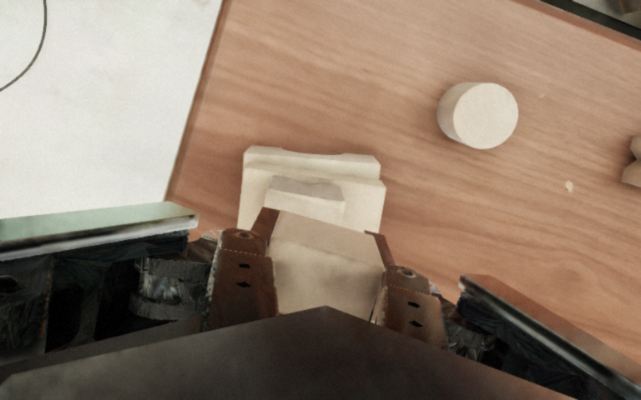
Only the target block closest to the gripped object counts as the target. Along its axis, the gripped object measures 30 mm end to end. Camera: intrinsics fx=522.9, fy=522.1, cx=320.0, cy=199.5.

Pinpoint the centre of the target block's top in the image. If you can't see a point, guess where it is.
[300, 233]

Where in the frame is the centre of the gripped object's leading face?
[314, 266]

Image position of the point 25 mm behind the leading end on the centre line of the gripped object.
[313, 297]

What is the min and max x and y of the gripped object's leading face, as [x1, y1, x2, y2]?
[256, 208, 374, 320]

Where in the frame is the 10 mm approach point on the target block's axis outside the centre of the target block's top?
[299, 241]

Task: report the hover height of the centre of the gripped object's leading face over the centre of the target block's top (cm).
3.49 cm

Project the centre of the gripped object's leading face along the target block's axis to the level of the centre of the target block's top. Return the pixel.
[314, 233]

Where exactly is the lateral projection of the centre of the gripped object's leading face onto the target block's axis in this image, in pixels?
[297, 265]

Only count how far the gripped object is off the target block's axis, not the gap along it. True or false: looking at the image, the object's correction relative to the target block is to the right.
False

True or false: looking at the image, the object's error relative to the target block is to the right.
True

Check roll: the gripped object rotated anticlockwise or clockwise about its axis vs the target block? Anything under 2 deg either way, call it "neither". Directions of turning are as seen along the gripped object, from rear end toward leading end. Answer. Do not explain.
clockwise

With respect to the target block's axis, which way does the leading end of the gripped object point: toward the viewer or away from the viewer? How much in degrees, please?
away, 1 deg

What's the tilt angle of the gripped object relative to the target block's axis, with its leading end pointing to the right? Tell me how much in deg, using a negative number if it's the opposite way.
+1

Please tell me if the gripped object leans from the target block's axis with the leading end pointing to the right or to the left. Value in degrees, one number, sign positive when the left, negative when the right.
-1

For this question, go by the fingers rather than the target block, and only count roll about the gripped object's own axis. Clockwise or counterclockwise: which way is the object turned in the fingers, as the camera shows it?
clockwise

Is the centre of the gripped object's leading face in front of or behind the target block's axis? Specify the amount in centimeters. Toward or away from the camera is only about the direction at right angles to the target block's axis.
0.00 cm
